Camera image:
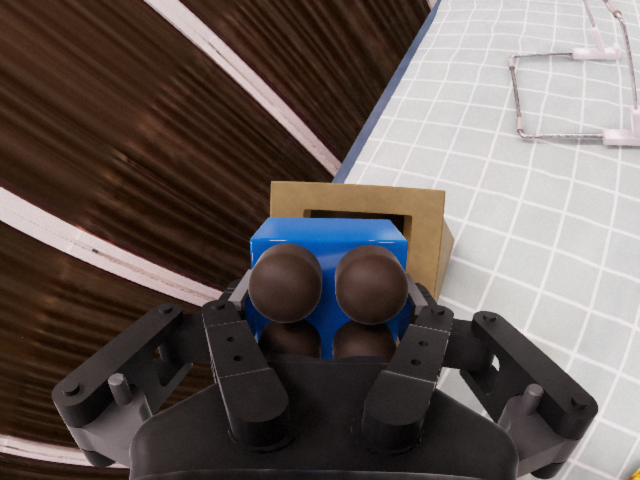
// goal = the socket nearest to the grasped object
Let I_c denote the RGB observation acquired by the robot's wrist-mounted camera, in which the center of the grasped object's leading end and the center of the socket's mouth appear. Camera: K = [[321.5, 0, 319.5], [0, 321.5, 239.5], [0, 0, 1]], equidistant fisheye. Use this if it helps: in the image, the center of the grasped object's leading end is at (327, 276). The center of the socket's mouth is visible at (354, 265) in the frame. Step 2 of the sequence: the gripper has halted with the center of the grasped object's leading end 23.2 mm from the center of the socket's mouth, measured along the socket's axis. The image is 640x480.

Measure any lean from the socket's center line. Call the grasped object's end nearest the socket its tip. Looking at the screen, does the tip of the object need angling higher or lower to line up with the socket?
Lower

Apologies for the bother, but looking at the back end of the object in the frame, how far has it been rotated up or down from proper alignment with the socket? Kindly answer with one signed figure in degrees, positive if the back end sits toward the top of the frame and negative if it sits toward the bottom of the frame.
-6°

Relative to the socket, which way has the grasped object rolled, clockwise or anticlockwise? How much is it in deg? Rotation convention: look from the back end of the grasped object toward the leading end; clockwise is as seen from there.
1° anticlockwise

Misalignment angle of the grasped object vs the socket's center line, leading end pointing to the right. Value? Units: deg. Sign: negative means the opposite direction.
-5

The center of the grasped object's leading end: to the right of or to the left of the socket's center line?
left

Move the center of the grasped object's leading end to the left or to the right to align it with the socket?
right
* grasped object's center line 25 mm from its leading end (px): (327, 297)
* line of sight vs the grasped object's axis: 23°
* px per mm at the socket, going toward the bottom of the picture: 1.7
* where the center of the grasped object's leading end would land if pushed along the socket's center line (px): (331, 265)
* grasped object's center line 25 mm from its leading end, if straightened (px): (322, 291)
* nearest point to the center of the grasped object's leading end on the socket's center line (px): (354, 276)
